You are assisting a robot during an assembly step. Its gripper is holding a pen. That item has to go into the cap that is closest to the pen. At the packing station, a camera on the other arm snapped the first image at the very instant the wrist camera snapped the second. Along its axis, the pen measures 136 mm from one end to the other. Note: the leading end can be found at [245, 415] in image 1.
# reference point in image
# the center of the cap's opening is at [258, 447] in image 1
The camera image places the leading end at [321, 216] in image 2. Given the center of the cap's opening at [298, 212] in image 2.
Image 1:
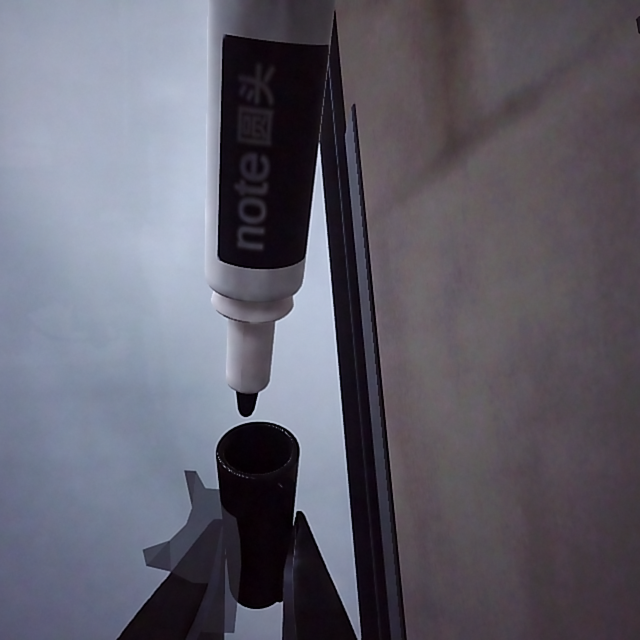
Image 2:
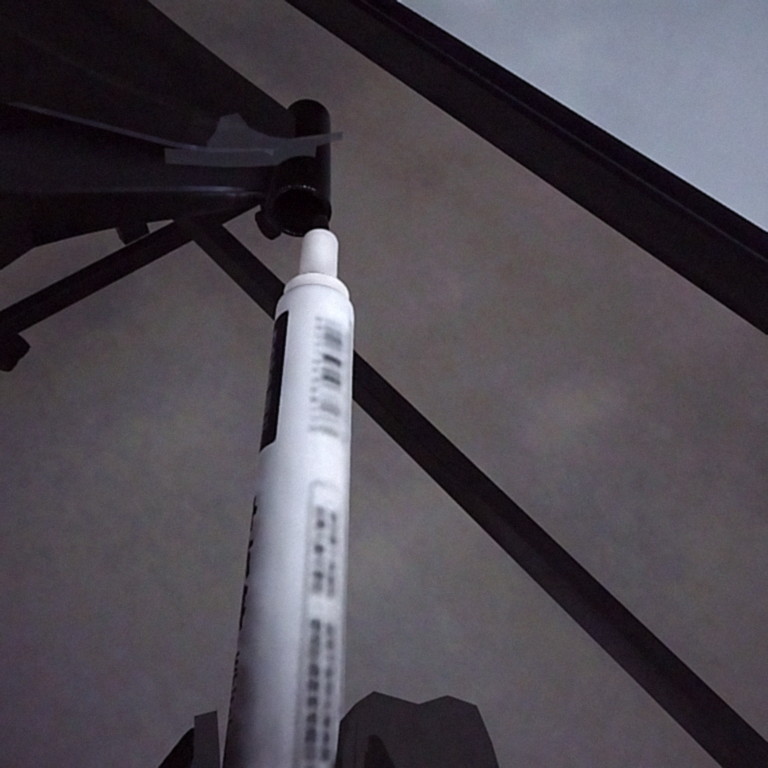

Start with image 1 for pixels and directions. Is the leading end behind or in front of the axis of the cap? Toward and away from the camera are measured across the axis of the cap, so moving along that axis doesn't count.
behind

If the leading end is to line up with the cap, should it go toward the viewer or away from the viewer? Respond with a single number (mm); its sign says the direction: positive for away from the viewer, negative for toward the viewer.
-5

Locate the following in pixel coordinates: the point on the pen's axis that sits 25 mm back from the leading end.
[253, 289]

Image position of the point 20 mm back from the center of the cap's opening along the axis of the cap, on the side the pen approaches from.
[259, 350]

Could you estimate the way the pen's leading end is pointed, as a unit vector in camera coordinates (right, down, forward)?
[-0.11, 0.86, 0.50]

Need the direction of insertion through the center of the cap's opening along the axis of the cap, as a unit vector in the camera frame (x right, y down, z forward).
[-0.06, 0.86, 0.50]

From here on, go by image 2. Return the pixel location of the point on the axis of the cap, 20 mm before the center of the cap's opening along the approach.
[292, 275]

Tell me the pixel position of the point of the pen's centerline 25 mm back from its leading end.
[315, 303]

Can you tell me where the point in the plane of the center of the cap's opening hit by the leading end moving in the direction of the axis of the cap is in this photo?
[322, 207]

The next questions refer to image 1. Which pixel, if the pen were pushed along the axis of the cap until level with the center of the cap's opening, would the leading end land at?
[245, 428]
